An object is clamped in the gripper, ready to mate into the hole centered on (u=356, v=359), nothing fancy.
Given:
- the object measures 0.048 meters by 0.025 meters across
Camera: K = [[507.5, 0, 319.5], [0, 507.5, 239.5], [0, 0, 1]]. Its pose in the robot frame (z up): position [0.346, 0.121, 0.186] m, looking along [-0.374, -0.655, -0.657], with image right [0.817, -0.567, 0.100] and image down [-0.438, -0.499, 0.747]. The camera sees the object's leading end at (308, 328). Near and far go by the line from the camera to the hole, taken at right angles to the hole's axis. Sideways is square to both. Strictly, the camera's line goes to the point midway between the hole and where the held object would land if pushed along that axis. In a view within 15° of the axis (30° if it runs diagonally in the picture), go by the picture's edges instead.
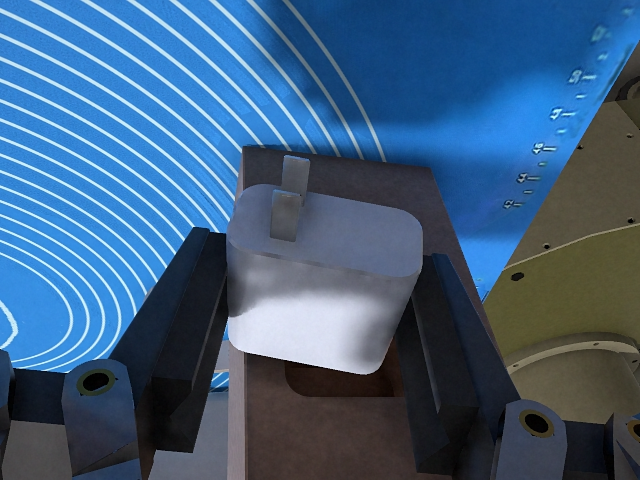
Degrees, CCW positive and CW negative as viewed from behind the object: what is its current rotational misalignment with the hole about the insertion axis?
-14°

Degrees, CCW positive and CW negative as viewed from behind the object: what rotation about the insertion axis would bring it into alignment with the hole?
14°

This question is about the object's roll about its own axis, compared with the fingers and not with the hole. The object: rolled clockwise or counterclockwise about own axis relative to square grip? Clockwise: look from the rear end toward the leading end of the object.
Clockwise

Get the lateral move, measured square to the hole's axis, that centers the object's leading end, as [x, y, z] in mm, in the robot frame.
[12.3, -13.6, 4.5]

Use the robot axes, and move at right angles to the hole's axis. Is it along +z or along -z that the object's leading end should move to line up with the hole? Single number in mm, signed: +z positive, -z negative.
+4.5

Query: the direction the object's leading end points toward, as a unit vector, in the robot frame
[-0.67, -0.74, 0.02]

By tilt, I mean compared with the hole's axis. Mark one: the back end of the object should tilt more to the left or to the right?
right

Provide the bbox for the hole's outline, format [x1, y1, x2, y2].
[281, 324, 434, 396]

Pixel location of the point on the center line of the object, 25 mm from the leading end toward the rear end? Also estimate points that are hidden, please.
(318, 278)

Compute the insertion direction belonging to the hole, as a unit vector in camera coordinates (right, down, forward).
[-0.23, 0.66, 0.72]

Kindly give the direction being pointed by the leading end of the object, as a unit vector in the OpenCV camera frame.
[-0.12, 0.68, 0.72]

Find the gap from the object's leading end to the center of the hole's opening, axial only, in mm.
11.0

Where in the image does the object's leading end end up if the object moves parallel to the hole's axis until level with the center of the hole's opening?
(301, 346)

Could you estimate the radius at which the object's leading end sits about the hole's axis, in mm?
18.8
